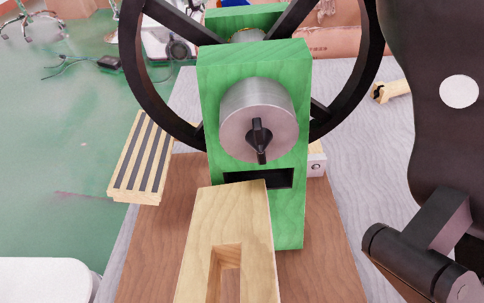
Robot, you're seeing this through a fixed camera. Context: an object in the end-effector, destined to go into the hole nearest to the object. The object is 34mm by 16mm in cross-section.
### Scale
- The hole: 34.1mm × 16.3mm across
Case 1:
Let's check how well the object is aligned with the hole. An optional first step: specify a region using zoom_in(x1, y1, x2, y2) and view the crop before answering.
zoom_in(130, 93, 340, 303)
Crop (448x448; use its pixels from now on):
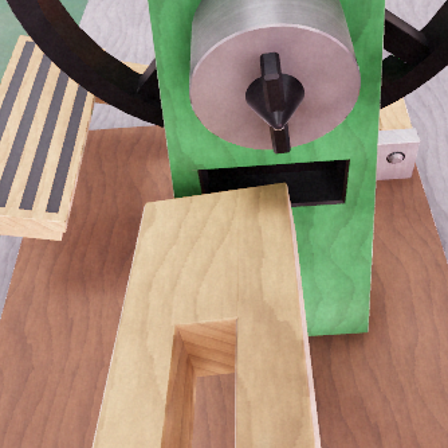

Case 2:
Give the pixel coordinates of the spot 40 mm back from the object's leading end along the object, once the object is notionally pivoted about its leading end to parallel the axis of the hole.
[223, 390]

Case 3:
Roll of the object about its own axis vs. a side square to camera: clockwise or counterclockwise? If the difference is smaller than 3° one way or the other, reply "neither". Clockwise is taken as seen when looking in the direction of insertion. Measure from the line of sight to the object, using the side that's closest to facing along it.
Counterclockwise

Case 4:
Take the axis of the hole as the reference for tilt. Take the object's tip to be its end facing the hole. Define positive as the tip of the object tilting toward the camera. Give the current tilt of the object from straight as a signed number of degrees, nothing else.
-14

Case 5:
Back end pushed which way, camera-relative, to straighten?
Away from the camera.

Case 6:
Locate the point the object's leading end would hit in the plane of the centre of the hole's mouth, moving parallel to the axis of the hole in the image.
[220, 194]

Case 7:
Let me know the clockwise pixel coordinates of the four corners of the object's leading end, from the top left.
[144, 201], [286, 180], [295, 230], [161, 249]

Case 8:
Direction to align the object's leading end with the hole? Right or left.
Right

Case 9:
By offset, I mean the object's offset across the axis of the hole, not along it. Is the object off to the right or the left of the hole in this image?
The left

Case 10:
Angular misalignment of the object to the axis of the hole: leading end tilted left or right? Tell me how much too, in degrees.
Right, 1°

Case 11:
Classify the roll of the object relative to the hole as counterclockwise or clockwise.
Counterclockwise

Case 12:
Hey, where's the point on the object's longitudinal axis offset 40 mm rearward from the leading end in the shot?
[214, 366]

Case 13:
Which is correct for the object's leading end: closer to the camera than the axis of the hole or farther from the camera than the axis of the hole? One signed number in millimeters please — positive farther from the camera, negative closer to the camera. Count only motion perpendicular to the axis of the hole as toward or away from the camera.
1.8

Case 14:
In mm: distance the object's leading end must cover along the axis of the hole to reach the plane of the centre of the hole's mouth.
6.3 mm

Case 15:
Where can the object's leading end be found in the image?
[221, 216]
